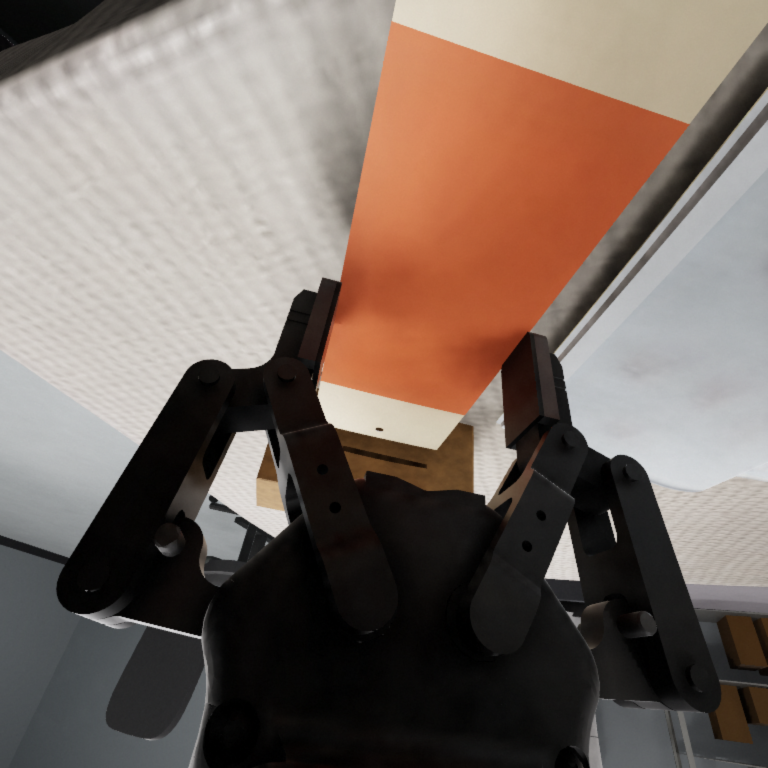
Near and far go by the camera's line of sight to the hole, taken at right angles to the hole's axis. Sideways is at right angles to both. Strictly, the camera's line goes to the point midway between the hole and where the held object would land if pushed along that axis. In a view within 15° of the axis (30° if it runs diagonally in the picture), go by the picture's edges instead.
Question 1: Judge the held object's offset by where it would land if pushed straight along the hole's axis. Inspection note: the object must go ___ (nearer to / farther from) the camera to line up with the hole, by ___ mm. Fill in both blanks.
Nearer to, 3.0 mm
